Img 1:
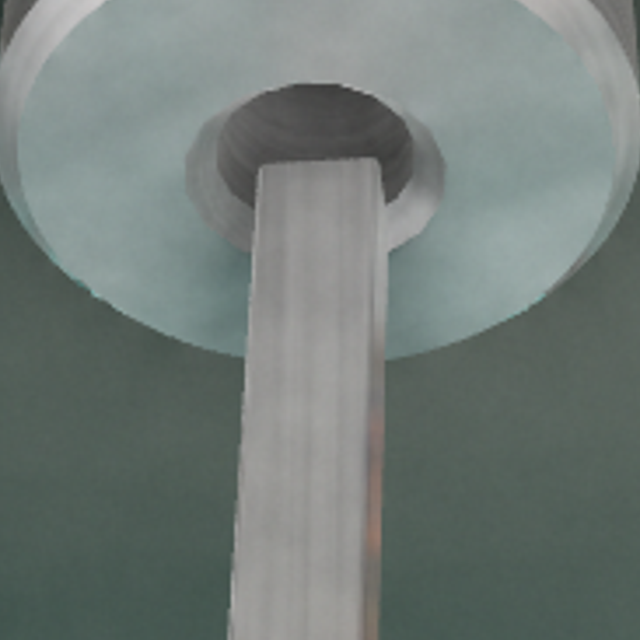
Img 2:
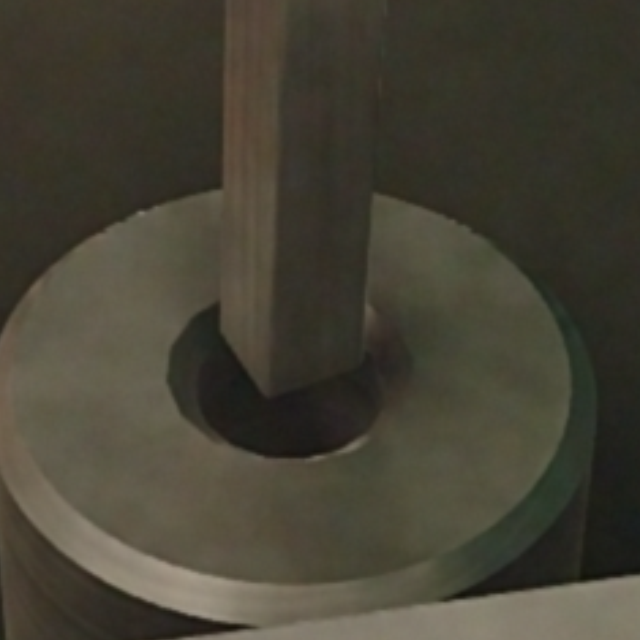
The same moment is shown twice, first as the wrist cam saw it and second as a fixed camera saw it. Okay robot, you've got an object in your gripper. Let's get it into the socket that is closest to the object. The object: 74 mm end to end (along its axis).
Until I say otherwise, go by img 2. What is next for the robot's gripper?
It's lined up and straight, so slide it straight in.
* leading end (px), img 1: (324, 195)
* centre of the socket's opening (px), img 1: (315, 179)
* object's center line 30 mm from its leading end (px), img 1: (308, 575)
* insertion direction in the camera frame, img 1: [0.03, -0.86, 0.51]
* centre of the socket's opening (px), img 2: (290, 370)
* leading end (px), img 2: (290, 351)
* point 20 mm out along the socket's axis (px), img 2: (292, 163)
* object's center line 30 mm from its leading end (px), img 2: (304, 29)
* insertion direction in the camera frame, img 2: [0.02, 0.74, 0.67]
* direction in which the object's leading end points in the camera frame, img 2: [0.00, 0.73, 0.68]
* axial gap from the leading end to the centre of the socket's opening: 1.2 mm
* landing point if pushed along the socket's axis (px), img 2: (290, 362)
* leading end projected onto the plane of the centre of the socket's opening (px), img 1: (325, 182)
